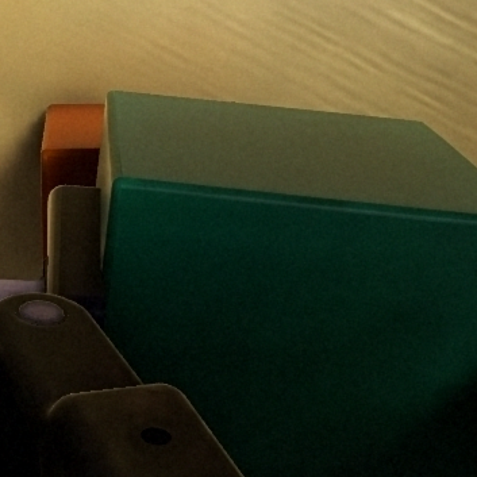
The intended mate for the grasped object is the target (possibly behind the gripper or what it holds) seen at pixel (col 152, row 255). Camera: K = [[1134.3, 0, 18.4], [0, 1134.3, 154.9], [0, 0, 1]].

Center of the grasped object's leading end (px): [243, 255]
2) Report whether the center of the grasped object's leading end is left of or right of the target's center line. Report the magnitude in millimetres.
14.6 mm right
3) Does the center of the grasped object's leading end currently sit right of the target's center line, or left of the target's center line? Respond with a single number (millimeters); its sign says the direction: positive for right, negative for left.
+14.6
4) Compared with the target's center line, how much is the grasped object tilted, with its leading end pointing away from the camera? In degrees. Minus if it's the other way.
-1
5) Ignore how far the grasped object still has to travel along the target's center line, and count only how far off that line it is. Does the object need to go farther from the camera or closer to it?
Farther from the camera, by 1.1 mm.
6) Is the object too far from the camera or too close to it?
Too close to the camera, by 1.1 mm.
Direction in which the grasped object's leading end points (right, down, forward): [0.05, -0.26, 0.97]
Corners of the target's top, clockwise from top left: [38, 148], [268, 145], [262, 358], [43, 357]
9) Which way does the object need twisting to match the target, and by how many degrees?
Counterclockwise, 7°
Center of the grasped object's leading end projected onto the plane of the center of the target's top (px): [232, 228]
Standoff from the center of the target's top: 14.4 mm
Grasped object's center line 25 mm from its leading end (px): [267, 316]
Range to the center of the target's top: 20.2 cm
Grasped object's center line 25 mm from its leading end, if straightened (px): [265, 313]
